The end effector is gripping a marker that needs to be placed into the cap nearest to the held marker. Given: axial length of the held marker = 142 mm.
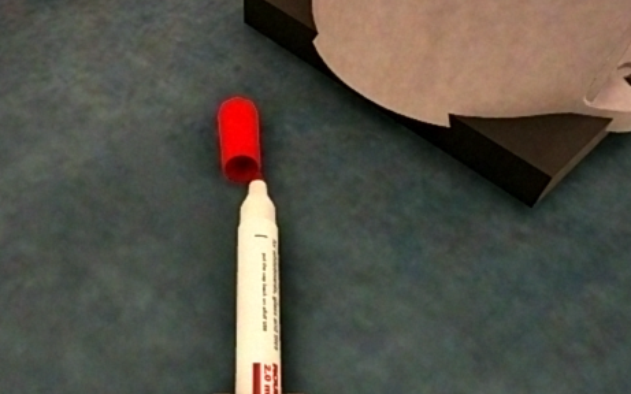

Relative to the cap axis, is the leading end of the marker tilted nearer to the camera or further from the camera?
Nearer
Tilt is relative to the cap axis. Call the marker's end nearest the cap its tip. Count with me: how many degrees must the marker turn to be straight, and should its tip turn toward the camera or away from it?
3 degrees, away from the camera.
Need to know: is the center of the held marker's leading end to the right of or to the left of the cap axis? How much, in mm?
Right, 6.2 mm
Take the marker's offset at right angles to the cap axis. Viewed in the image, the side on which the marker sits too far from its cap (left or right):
Right
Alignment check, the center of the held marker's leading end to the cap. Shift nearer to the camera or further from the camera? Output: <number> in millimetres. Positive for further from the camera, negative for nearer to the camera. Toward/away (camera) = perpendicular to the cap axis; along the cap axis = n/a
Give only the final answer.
7.6
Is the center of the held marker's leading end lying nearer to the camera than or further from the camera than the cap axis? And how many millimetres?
Nearer, 7.6 mm
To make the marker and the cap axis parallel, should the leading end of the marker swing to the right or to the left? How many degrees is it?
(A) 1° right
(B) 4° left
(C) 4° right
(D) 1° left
B
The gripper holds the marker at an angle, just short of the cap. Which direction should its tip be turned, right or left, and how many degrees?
Left, 4 degrees
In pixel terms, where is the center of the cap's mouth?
(241, 169)
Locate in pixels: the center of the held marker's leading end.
(257, 173)
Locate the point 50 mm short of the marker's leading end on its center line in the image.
(258, 286)
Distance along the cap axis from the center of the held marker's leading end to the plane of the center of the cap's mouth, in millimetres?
11.2 mm
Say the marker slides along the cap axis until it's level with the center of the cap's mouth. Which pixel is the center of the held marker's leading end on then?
(255, 152)
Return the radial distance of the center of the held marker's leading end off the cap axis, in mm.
9.8 mm
